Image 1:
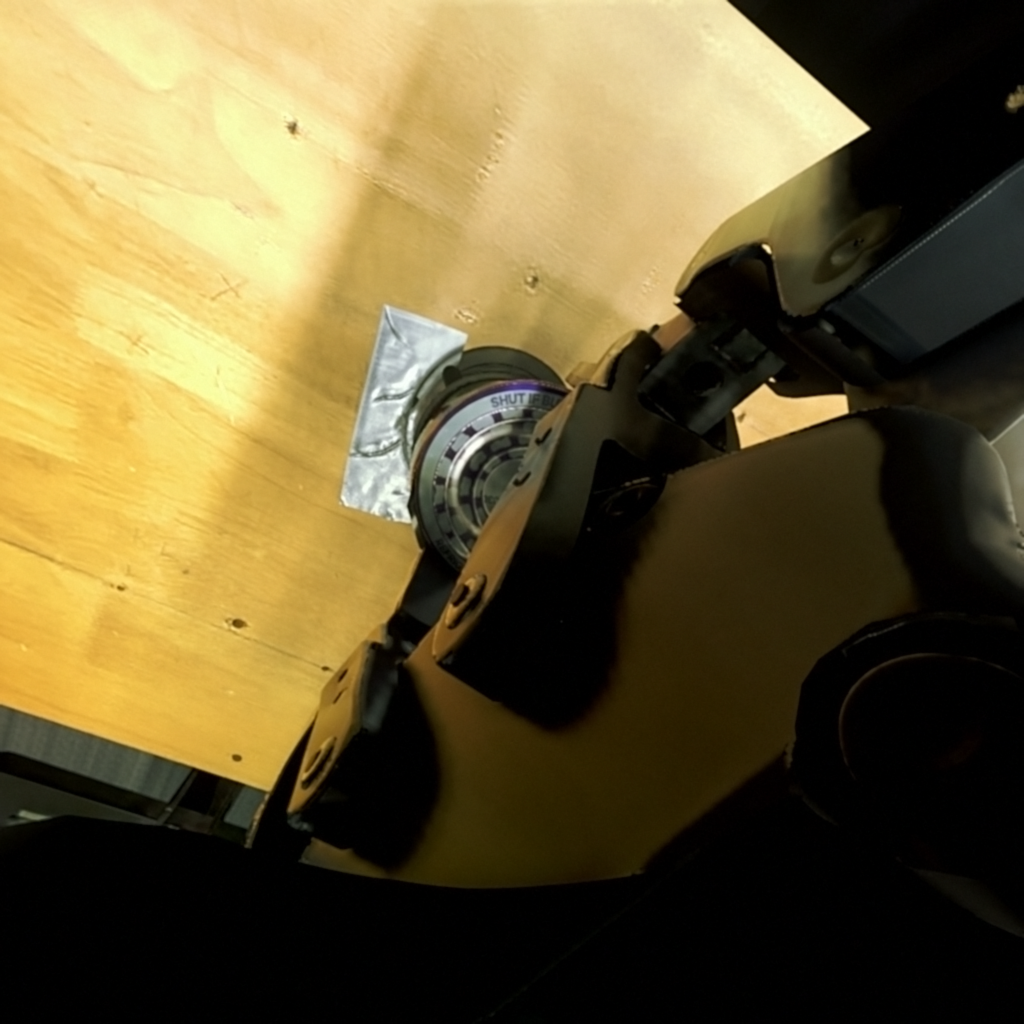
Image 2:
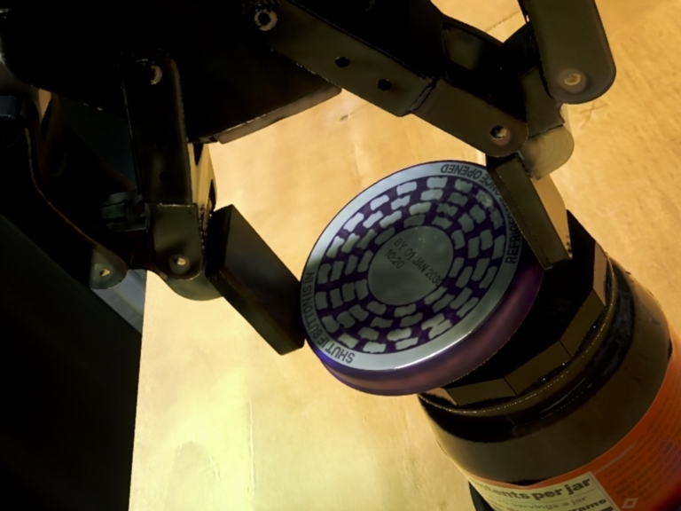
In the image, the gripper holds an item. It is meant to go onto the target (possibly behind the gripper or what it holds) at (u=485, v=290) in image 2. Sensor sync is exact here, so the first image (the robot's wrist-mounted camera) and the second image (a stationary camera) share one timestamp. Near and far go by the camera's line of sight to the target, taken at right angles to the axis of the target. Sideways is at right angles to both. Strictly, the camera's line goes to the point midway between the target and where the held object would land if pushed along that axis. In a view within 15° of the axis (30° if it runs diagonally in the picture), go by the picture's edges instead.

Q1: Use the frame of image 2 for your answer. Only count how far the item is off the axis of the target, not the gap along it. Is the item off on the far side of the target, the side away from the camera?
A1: Yes

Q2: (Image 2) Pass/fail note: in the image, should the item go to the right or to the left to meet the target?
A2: To the right

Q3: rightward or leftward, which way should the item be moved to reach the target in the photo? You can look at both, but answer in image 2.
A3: rightward

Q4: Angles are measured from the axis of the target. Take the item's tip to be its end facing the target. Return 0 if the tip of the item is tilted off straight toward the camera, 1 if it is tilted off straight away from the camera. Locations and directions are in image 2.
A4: 1

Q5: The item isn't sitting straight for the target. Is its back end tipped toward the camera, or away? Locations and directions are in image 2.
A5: Toward

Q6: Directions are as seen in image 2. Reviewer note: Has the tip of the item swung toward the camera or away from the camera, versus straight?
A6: The tip has swung 8.1° away from the camera.
